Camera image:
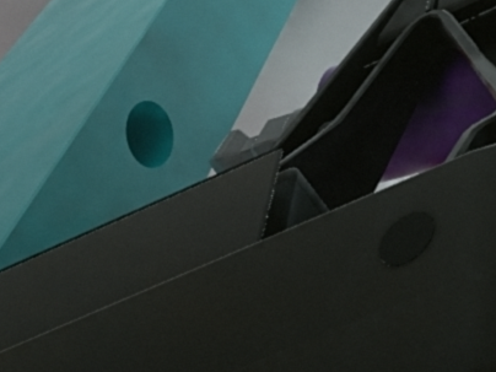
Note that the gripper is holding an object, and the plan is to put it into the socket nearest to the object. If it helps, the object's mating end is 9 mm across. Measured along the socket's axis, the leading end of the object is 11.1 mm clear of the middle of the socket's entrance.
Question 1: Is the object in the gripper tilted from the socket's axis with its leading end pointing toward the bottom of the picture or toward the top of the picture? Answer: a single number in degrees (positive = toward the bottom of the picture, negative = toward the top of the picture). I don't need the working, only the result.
0.2
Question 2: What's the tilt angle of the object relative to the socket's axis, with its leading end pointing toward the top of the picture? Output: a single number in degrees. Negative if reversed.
-0.2
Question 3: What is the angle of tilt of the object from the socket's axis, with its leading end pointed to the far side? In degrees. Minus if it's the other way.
0.1
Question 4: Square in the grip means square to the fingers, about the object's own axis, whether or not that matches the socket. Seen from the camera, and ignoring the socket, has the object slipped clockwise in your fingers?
Yes
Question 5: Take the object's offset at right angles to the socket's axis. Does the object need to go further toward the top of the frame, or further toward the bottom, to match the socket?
Further toward the top
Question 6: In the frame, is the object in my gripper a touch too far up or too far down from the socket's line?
down
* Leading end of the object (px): (217, 163)
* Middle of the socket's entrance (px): (150, 134)
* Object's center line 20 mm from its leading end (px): (322, 133)
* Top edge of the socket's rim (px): (143, 100)
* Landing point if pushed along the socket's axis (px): (162, 179)
